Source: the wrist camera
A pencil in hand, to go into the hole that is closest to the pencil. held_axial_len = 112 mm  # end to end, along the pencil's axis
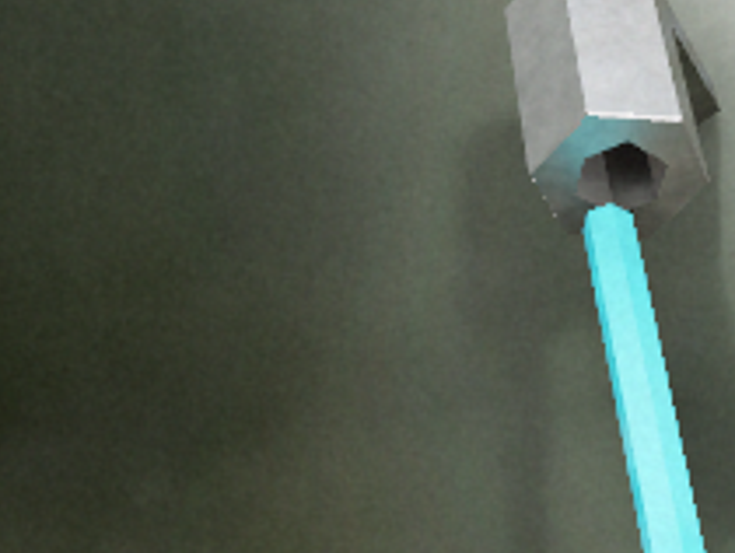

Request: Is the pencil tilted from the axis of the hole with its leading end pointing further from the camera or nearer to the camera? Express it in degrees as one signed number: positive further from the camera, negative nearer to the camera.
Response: 1
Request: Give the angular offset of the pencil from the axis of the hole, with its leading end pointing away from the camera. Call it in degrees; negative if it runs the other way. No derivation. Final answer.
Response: 1
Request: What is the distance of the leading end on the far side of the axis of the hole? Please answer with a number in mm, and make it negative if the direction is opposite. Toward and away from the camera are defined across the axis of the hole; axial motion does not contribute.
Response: 4
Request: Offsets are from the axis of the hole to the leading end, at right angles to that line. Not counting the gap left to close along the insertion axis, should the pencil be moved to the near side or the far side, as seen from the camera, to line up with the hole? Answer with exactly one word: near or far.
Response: near
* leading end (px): (607, 223)
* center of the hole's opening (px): (621, 179)
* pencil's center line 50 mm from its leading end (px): (660, 518)
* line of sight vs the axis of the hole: 44 deg
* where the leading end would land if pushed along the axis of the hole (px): (604, 205)
